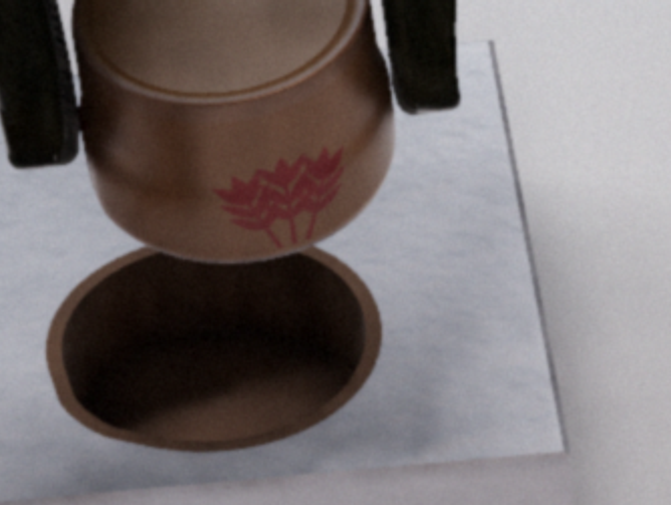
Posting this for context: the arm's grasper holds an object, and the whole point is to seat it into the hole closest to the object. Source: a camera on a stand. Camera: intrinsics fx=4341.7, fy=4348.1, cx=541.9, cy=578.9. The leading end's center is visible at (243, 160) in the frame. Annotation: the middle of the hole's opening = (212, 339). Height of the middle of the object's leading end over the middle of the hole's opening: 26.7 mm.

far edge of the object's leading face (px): (233, 57)
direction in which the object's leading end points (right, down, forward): [0.06, 0.66, 0.75]
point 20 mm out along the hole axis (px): (200, 201)
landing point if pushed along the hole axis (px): (257, 347)
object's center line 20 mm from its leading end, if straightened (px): (232, 10)
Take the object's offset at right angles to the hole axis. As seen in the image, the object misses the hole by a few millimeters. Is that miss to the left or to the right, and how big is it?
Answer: To the right, 5.0 mm
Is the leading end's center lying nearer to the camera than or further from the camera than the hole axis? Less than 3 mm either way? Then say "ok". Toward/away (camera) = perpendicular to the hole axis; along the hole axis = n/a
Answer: ok
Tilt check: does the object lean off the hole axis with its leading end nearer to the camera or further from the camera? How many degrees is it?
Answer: further, 5 degrees
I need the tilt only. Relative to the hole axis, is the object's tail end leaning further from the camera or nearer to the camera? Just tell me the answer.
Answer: nearer
